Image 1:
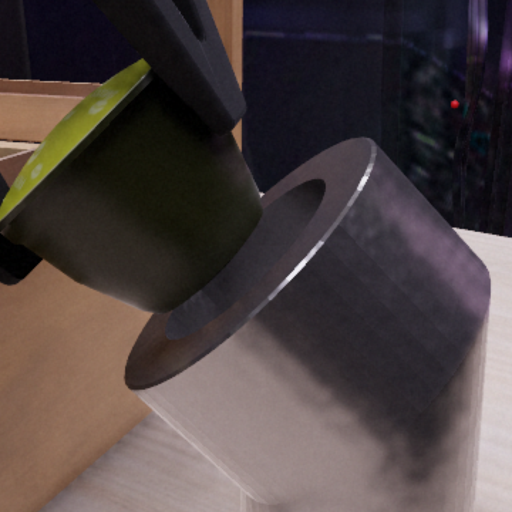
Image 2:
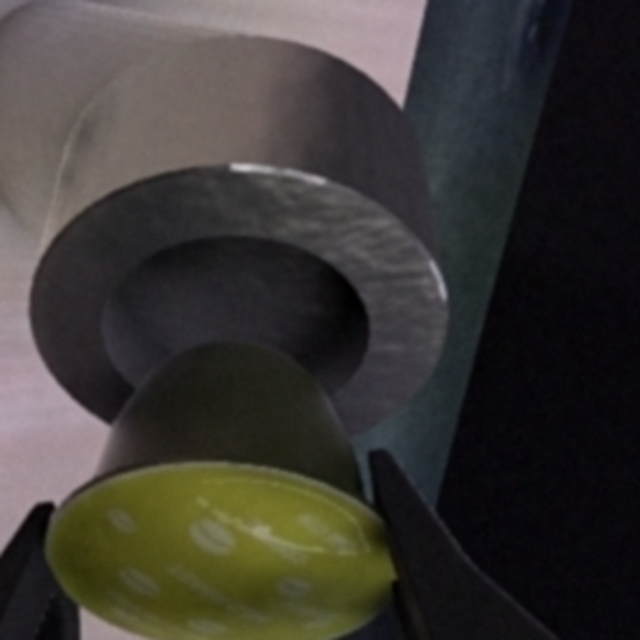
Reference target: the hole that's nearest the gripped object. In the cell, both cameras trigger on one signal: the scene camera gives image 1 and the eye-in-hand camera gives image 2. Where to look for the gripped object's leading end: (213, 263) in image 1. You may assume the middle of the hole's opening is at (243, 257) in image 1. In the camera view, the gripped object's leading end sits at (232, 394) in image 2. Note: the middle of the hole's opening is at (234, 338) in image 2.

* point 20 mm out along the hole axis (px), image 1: (174, 188)

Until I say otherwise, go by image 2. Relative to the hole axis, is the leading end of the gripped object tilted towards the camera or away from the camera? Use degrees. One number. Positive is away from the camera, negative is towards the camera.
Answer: 1
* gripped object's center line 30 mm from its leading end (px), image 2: (223, 542)
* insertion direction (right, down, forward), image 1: [0.68, 0.67, 0.29]
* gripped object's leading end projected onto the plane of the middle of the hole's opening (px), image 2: (233, 372)
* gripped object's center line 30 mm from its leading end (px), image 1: (101, 154)
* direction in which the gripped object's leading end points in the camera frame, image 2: [0.08, -0.74, 0.66]
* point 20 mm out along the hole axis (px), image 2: (230, 430)

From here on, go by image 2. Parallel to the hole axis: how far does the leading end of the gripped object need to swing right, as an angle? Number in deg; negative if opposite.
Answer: -1
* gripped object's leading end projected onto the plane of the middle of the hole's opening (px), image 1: (231, 281)
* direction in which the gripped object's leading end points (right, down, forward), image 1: [0.68, 0.68, 0.28]

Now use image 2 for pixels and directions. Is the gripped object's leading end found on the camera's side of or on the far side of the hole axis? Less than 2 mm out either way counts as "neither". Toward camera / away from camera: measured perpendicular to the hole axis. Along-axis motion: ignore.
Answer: far side
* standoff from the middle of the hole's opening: 5.1 mm

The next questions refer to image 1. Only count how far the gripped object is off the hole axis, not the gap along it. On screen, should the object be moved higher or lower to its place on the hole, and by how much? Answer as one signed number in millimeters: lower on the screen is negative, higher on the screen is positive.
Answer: +5.2 mm

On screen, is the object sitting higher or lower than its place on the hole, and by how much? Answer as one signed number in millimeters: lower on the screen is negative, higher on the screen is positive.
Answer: -5.2 mm
